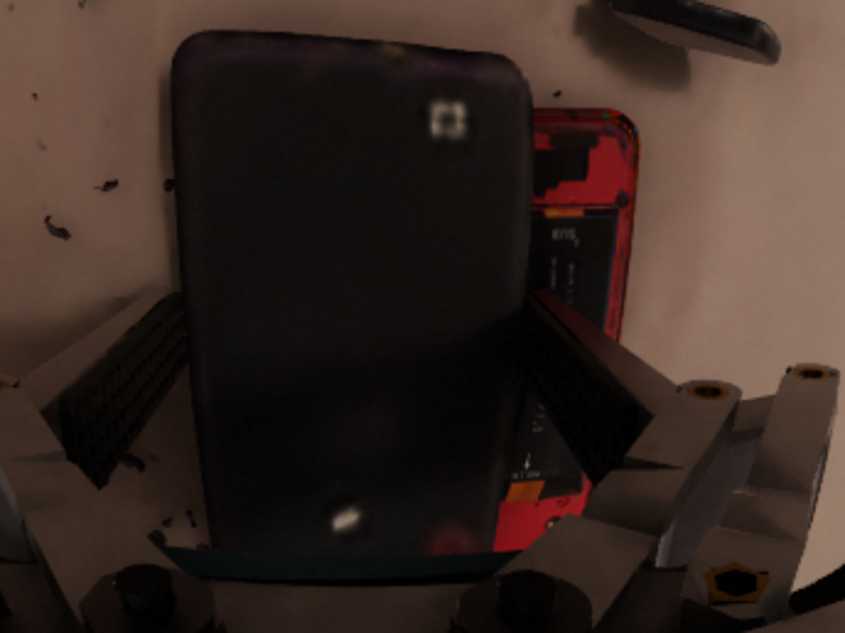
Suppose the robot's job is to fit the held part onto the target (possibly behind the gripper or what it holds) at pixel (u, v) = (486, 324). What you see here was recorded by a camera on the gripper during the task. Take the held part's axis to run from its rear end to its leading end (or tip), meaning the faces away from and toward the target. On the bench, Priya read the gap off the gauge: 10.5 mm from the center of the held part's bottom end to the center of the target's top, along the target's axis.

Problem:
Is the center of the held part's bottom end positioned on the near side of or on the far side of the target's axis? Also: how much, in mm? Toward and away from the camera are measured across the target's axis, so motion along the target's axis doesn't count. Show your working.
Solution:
Leading end at (350, 378), target at (486, 324)
Gap along the axis ≈ 10.5 mm
Pushed straight on, it lands at (350, 359)
Its miss has a component of 8.3 px to the far side
Scale that way ≈ 3.35 px/mm
Offset = 8.3 / 3.35 = 2.5 mm
Final answer: Far side, 2.5 mm
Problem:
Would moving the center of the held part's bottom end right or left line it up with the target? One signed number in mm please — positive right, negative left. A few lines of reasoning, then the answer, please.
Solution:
Leading end at (350, 378), target at (486, 324)
Gap along the axis ≈ 10.5 mm
Pushed straight on, it lands at (350, 359)
Its miss has a component of 140.2 px left
Scale that way ≈ 3.85 px/mm
Offset = 140.2 / 3.85 = 36.4 mm
Final answer: 36.4
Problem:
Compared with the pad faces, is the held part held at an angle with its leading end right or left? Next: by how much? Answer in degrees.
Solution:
Unclear from this view: somewhere between 59° left and 8° right. A closer look or another angle would help.
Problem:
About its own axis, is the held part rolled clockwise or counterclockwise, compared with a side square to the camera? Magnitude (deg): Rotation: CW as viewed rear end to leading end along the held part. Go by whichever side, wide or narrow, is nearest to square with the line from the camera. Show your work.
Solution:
Across its leading end, its midline runs from (185, 370) to (516, 375)
Square to the camera, that would run from (185, 366) to (516, 379)
So it's rolled about 1° counterclockwise
Final answer: Counterclockwise, 1°
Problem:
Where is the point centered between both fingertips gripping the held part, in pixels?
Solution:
(352, 322)
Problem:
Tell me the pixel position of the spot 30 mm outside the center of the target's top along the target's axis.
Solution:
(509, 380)
